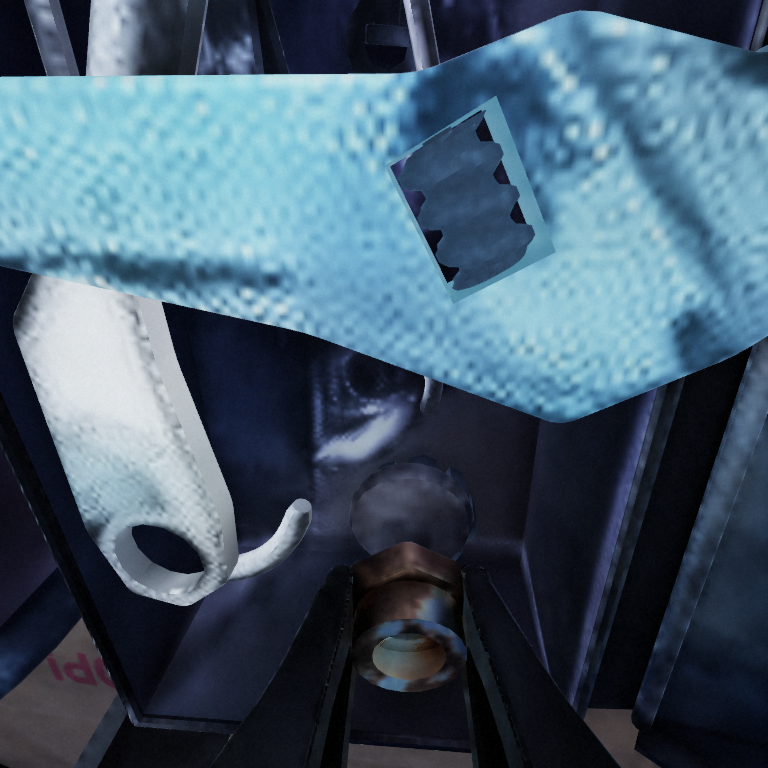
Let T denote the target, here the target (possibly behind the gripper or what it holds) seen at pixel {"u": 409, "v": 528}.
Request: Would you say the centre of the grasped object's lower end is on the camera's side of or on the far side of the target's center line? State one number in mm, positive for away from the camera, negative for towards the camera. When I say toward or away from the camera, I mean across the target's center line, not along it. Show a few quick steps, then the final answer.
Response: Leading end at [406, 585], target at [409, 528]
Gap along the axis ≈ 15.2 mm
Pushed straight on, it lands at [409, 534]
Its miss has a component of 5.8 px away from the camera
Scale that way ≈ 2.98 px/mm
Offset = 5.8 / 2.98 = 1.9 mm
=> 1.9

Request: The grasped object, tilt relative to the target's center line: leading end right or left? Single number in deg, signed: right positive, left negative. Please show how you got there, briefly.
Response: Leading end at [406, 585]
10 mm back along its center line: [408, 627]
If it were straight, that would be at [404, 627]
The difference has a component of 3.8 px right
At about 4.99 px/mm, that's 3.8 / 4.99 = 0.8 mm
Its back end leans asin(0.8 / 10) = 5° that way, so its leading end points left
=> -5

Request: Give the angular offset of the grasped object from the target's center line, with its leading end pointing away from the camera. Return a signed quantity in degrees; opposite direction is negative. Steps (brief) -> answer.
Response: If it were straight, the grasped object would be seen about 51° from end-on
It's seen about 50° from end-on
Its back end leans 51 - 50 = 1° towards the camera, so its leading end points away from the camera
=> 1

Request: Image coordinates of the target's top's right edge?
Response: [470, 533]

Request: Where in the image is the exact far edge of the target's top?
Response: [406, 571]

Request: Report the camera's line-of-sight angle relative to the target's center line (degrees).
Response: 44°

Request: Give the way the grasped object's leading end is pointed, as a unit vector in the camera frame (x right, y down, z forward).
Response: [0.02, -0.43, 0.90]

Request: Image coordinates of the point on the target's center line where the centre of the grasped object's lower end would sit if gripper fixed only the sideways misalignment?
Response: [406, 579]

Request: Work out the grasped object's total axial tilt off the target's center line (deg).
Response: 4°
